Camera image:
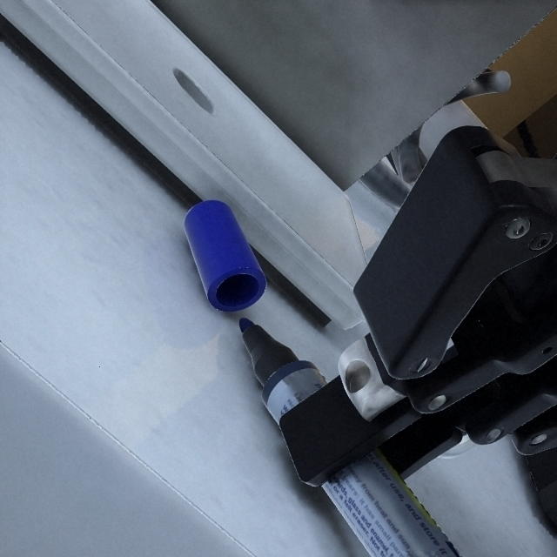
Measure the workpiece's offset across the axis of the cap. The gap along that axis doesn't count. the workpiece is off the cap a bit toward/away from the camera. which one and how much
away, 8.0 mm
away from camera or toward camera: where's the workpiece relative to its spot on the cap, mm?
away from camera, 8.0 mm
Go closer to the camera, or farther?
Closer.
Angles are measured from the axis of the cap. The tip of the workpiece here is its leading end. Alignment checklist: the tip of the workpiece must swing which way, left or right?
right
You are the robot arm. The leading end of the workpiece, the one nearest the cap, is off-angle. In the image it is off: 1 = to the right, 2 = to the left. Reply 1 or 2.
2
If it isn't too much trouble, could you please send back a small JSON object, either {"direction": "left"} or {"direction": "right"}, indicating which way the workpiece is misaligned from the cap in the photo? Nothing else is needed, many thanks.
{"direction": "left"}
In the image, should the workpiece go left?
No
